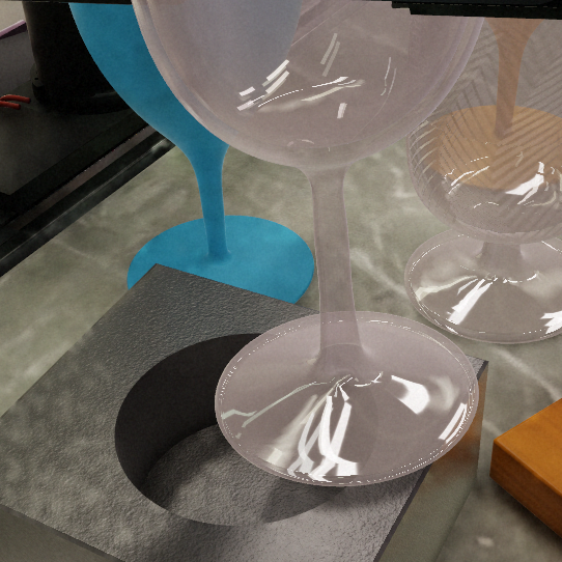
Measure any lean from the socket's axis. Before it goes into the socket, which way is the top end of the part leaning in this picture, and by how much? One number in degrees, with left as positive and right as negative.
2.4°

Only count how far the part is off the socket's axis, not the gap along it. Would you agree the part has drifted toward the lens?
No

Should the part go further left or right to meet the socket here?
left

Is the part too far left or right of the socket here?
right

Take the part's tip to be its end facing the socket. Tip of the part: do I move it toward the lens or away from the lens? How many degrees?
Away from the lens, 4.4°
